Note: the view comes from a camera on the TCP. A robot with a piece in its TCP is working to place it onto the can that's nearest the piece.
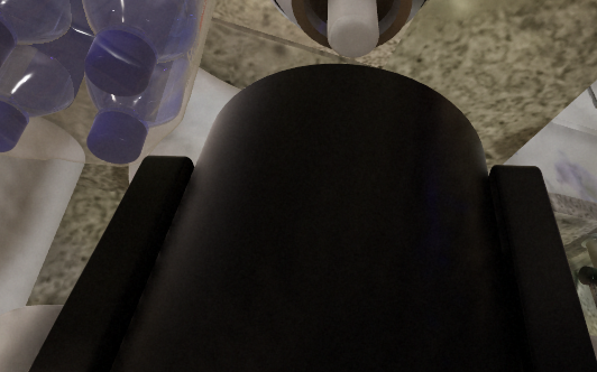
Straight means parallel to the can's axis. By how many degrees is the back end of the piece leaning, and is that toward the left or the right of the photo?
5°, toward the left.
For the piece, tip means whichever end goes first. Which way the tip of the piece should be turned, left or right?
It should be turned to the left.
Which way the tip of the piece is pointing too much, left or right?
It points too much to the right.
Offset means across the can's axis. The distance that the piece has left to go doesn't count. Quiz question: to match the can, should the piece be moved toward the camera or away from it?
Toward it
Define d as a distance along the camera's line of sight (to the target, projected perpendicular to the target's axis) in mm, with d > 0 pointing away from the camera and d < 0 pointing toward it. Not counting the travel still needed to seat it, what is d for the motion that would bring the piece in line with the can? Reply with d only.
-3.4
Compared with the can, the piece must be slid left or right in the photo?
Right
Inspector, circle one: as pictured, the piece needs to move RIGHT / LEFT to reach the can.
Right
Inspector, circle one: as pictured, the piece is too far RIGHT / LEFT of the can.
Left
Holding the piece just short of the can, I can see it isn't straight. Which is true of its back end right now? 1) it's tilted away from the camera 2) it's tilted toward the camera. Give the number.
2
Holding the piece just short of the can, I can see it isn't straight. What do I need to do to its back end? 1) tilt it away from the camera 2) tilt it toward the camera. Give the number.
1
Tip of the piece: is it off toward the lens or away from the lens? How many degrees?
Away from the lens, 7°
